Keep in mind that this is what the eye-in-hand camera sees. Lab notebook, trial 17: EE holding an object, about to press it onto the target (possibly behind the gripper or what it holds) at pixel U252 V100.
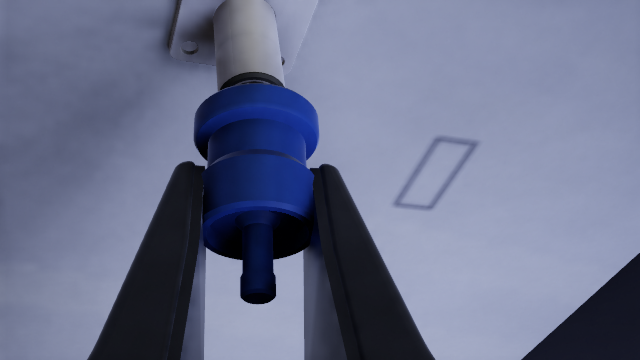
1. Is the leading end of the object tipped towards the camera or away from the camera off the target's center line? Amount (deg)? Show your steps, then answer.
Leading end at [256, 119]
20 mm back along its center line: [258, 282]
If it were straight, that would be at [272, 269]
The difference has a component of 12.7 px away from the camera
At about 5.39 px/mm, that's 12.7 / 5.39 = 2.4 mm
Its back end leans asin(2.4 / 20) = 7° that way, so its leading end points towards the camera
Final answer: towards, 7 degrees

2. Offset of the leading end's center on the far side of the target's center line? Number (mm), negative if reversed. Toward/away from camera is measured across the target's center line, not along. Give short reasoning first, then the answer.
Leading end at [256, 119], target at [252, 100]
Gap along the axis ≈ 6.4 mm
Pushed straight on, it lands at [252, 80]
Its miss has a component of 19.6 px towards the camera
Scale that way ≈ 5.99 px/mm
Offset = 19.6 / 5.99 = 3.3 mm
Final answer: -3.3
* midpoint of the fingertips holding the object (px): [262, 207]
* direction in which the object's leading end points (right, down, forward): [-0.05, -0.85, 0.53]
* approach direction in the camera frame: [-0.13, -0.77, 0.62]
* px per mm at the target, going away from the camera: 5.8
